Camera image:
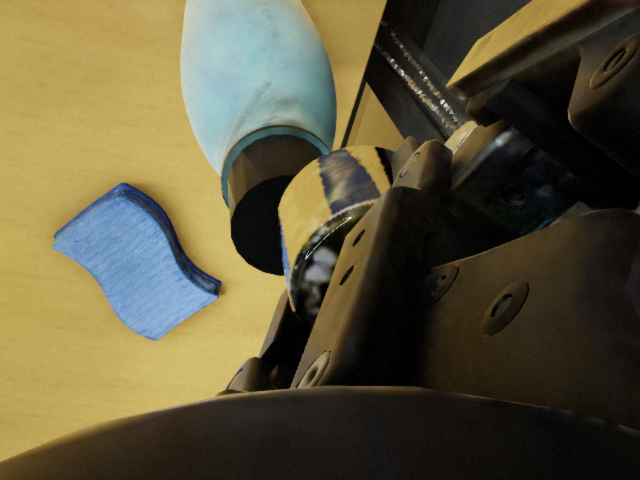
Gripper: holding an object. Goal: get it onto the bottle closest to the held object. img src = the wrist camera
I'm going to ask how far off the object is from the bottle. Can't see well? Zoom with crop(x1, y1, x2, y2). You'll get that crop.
crop(170, 0, 560, 390)
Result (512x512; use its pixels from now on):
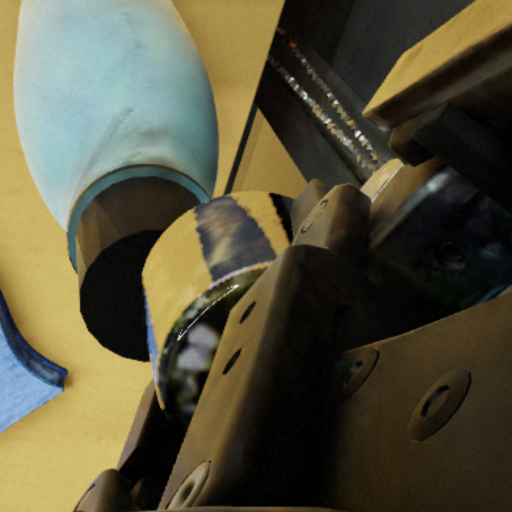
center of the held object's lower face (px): (243, 288)
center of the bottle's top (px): (157, 298)
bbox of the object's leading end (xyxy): [138, 190, 345, 375]
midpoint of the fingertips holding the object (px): (271, 314)
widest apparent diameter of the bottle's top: 156 px
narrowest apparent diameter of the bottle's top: 133 px
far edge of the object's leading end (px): (265, 370)
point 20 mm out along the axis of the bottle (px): (168, 349)
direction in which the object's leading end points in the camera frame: [-0.15, -0.50, 0.85]
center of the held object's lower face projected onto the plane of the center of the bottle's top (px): (219, 228)

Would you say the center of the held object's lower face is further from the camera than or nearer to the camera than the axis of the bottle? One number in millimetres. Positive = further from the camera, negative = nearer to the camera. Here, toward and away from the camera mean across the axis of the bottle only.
-12.0

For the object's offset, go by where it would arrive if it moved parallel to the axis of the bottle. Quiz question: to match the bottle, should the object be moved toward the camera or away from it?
Away from it
